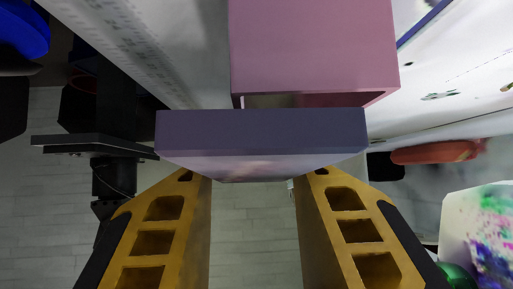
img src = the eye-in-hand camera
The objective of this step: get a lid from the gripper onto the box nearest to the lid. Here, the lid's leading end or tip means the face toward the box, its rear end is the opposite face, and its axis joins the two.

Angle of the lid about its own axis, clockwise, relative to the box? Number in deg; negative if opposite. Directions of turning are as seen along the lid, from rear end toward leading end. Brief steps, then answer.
Across its leading end, its midline runs from (206, 156) to (301, 154)
Matched to the box, that would run from (206, 156) to (301, 154)
So it's rolled about 0°
Final answer: 0

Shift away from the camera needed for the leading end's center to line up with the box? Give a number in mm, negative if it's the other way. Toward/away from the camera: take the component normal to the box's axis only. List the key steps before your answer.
Leading end at (254, 155), box at (281, 133)
Gap along the axis ≈ 8.2 mm
Pushed straight on, it lands at (253, 134)
Its miss has a component of 1.1 px towards the camera
Scale that way ≈ 0.44 px/mm
Offset = 1.1 / 0.44 = 2.5 mm
Final answer: 2.5

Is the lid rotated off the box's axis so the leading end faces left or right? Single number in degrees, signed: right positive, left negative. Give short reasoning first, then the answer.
Leading end at (254, 155)
10 mm back along its center line: (254, 181)
If it were straight, that would be at (255, 181)
The difference has a component of 0.3 px left
At about 2.66 px/mm, that's 0.3 / 2.66 = 0.1 mm
Its rear end leans asin(0.1 / 10) = 1° that way, so its leading end points right
Final answer: 1

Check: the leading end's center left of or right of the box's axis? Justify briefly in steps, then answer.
Leading end at (254, 155), box at (281, 133)
Gap along the axis ≈ 8.2 mm
Pushed straight on, it lands at (253, 134)
Its miss has a component of 28.5 px left
Scale that way ≈ 2.58 px/mm
Offset = 28.5 / 2.58 = 11.0 mm
Final answer: Left

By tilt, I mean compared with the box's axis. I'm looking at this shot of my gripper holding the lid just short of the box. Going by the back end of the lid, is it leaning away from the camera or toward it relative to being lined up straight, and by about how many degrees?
Toward the camera, 5°

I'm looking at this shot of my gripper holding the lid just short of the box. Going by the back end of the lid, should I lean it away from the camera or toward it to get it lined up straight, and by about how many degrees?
Away from the camera, 5°

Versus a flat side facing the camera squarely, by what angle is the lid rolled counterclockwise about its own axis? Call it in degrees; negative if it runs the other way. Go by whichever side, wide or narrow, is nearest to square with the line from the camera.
-2
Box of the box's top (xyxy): [227, 86, 406, 148]
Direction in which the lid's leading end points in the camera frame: [-0.03, -0.98, 0.19]
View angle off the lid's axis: 81°
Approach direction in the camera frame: [-0.04, -0.99, 0.10]
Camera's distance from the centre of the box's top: 9.1 cm
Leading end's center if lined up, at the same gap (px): (283, 154)
